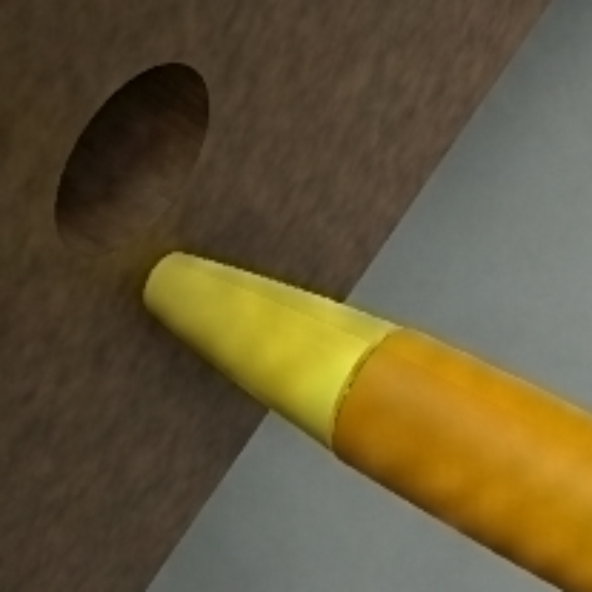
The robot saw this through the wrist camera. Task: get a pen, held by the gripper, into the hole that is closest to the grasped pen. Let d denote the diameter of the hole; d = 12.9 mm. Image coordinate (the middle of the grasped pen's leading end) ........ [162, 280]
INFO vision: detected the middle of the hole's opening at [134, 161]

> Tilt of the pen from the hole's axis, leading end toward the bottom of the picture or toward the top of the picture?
Down
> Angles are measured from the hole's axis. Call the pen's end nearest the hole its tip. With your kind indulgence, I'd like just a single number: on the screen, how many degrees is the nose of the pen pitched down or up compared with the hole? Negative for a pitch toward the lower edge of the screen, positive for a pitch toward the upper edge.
-4.3°
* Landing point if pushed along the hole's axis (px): [156, 276]
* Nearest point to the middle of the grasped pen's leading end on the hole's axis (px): [140, 165]
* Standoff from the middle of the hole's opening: 0.4 mm
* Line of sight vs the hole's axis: 61.1°
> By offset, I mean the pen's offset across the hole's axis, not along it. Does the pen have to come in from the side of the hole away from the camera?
Yes
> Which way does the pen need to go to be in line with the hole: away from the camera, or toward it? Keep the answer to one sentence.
It needs to go toward the camera.
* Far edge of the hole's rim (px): [179, 192]
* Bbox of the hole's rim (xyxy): [55, 63, 209, 256]
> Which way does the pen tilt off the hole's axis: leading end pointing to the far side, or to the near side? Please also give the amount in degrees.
1.5° to the near side
